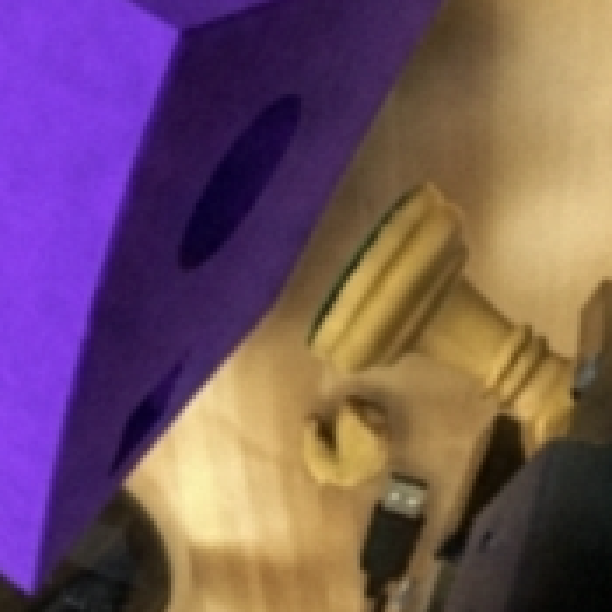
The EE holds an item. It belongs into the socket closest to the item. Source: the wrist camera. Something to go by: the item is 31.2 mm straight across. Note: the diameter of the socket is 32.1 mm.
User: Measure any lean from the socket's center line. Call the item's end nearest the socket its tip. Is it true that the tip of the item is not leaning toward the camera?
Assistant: Yes
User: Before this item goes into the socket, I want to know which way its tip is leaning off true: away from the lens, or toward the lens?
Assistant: Away from the lens
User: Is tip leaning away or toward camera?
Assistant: away
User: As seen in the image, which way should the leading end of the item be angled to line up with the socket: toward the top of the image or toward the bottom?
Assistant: bottom
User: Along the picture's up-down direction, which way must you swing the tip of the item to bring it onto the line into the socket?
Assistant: Downward
